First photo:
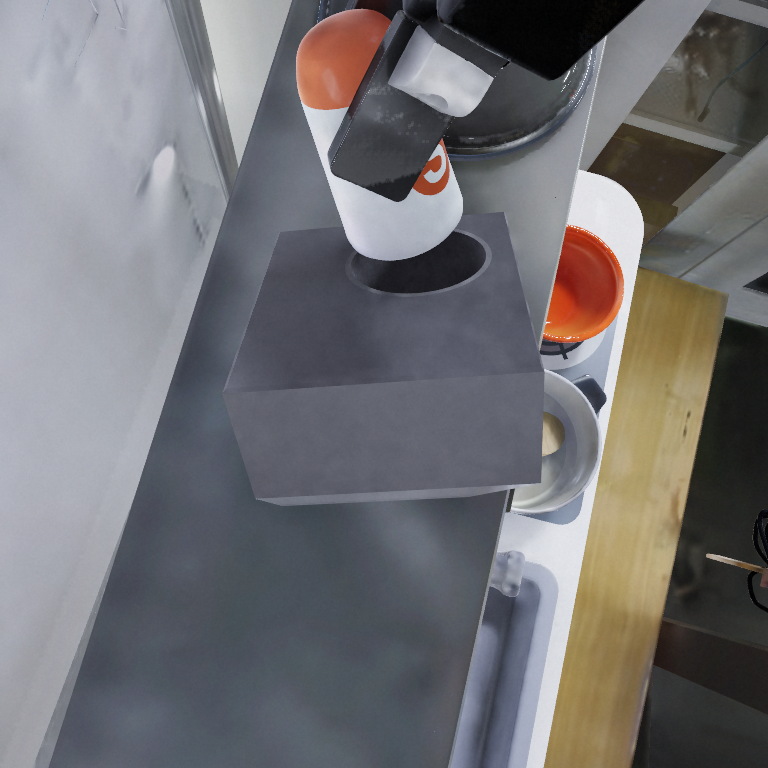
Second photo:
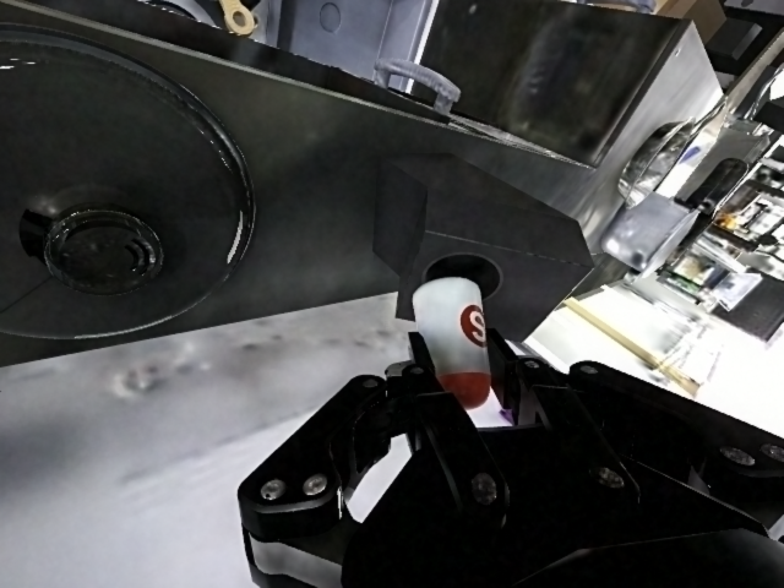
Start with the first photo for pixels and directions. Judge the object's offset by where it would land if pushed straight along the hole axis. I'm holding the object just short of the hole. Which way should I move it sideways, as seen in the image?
Right.
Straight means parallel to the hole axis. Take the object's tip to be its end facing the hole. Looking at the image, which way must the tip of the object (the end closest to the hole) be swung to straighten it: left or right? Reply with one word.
left
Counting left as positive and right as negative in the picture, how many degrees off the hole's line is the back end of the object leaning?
11°
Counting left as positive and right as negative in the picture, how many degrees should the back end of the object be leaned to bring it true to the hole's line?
-11°
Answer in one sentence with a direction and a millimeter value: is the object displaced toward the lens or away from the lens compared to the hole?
It is displaced 8.3 mm away from the lens.
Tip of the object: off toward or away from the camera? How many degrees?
Away, 11°
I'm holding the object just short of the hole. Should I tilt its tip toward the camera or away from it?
Toward the camera.
